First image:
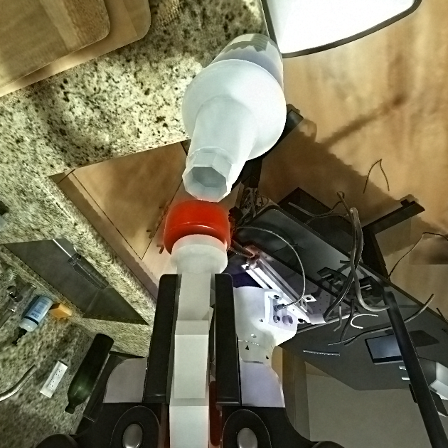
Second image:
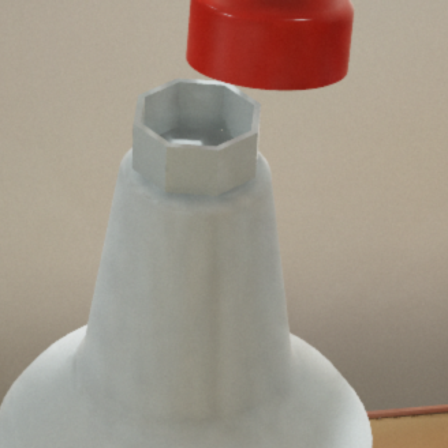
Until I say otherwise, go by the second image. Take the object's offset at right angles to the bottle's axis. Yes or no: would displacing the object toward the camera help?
No
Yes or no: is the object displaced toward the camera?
Yes
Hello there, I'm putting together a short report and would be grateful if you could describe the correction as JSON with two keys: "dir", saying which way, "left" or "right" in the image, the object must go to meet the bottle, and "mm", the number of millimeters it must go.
{"dir": "left", "mm": 13.7}
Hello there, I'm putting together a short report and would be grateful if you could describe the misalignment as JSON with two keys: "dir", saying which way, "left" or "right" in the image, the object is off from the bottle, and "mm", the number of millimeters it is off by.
{"dir": "right", "mm": 13.7}
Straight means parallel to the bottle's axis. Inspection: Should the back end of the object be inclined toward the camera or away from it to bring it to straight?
The back end should be inclined 13.9° toward the camera.
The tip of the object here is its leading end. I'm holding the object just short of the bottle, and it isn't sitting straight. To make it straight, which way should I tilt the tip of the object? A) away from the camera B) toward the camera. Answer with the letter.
A
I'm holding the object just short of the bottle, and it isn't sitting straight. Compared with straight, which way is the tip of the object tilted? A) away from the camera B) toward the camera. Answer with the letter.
B
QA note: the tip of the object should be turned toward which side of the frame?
Right
